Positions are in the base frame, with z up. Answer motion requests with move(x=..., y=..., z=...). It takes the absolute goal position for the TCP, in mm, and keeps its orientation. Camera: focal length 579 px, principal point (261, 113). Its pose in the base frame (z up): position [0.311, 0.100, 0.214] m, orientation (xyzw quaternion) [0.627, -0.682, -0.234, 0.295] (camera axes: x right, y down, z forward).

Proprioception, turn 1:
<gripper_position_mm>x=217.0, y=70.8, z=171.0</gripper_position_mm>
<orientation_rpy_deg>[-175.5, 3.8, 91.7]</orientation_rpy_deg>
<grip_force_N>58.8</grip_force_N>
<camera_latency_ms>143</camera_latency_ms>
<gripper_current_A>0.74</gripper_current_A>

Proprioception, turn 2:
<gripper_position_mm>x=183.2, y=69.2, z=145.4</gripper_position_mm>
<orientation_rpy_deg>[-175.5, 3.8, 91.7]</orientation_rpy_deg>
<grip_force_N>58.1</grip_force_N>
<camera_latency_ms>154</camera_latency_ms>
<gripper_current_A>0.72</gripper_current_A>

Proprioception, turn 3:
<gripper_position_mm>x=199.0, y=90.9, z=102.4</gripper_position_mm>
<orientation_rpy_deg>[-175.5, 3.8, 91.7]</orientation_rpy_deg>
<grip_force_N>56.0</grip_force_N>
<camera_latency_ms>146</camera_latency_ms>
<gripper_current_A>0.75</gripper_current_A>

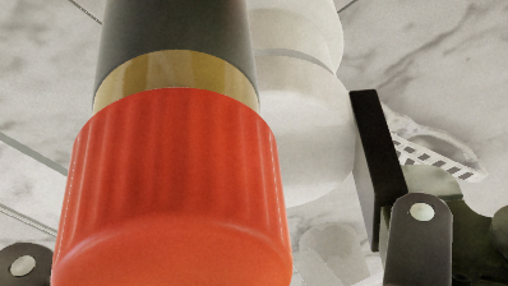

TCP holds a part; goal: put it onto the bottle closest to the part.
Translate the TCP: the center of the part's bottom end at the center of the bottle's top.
move(x=200.7, y=90.1, z=99.4)
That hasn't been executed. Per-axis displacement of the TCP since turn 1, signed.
x=-18.0, y=20.1, z=-68.6
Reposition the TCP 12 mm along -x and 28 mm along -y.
move(x=187.0, y=62.9, z=102.4)
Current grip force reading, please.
56.0 N
